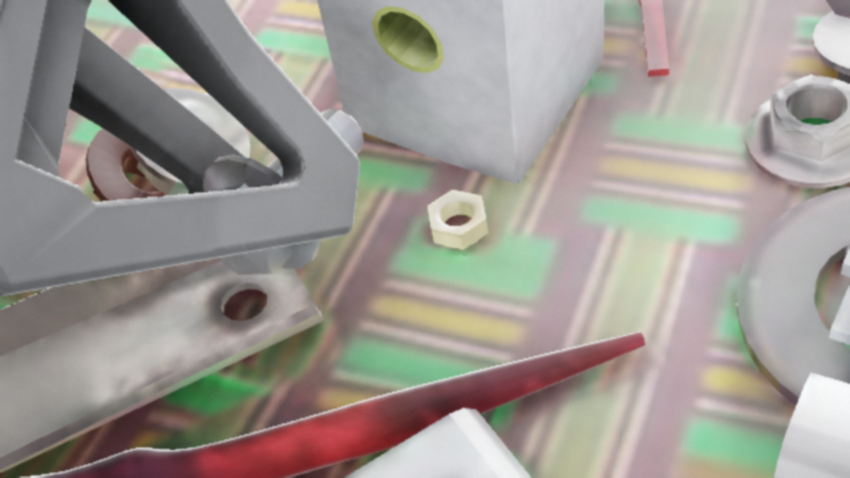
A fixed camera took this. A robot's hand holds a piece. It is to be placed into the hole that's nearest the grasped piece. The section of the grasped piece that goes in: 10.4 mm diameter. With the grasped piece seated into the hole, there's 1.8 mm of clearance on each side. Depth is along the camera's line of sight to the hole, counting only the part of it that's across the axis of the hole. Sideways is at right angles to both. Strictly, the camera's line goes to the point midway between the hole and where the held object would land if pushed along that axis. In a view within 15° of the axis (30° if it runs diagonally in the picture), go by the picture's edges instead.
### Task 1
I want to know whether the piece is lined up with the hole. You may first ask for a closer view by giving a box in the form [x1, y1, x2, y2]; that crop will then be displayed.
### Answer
[210, 0, 450, 240]
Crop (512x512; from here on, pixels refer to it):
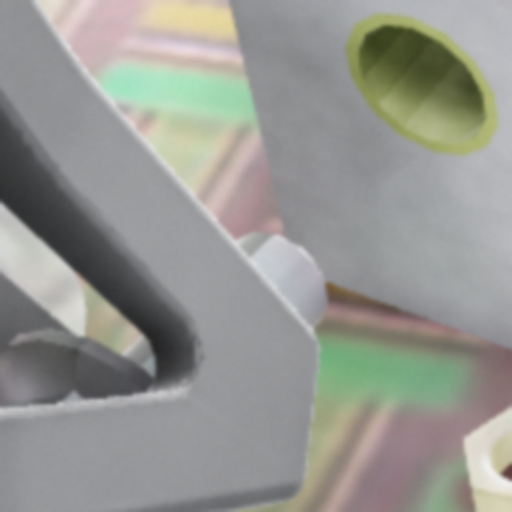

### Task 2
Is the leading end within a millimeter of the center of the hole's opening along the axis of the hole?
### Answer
no

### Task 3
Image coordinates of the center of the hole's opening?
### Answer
(421, 85)

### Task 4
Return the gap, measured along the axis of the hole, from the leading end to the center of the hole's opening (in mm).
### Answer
21.2

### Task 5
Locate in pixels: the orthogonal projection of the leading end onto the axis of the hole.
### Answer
(298, 233)

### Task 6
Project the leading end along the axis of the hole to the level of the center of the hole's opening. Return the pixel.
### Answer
(408, 126)

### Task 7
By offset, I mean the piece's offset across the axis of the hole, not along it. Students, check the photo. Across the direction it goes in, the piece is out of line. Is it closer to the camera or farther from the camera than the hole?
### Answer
Farther

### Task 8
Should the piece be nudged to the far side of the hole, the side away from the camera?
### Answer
No

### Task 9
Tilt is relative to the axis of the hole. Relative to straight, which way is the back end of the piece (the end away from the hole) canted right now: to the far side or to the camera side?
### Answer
Camera side

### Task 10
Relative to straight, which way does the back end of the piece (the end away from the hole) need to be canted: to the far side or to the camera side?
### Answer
Far side

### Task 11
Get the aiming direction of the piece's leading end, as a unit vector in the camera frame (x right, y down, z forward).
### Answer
[0.51, -0.63, 0.59]

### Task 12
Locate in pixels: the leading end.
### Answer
(287, 272)

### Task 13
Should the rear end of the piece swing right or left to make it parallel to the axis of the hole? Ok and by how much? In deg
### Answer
4° right

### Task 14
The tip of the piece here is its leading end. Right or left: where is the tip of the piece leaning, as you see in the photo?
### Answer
right
